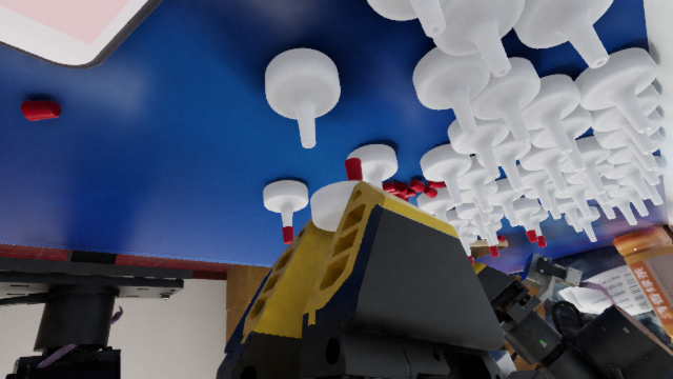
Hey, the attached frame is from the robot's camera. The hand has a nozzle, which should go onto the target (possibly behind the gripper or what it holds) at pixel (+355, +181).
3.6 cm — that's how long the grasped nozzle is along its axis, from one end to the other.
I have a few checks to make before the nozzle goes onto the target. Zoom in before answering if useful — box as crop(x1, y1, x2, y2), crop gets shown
crop(290, 130, 410, 250)
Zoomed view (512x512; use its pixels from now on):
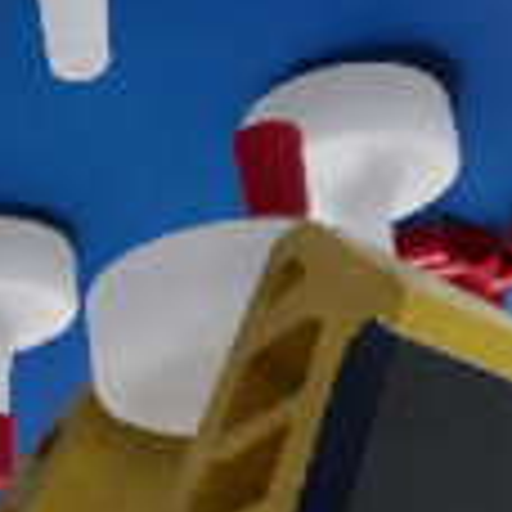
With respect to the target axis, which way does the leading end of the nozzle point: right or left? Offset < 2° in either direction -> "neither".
neither
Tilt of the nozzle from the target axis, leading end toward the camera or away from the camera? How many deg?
Toward, 0.2°
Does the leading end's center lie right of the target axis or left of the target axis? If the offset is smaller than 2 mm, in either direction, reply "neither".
Left
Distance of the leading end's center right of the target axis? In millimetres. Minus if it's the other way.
-6.0
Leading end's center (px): (234, 288)
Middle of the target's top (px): (280, 221)
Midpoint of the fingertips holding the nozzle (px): (246, 309)
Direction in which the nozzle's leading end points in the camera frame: [-0.12, -0.89, 0.44]
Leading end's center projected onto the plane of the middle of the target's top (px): (225, 229)
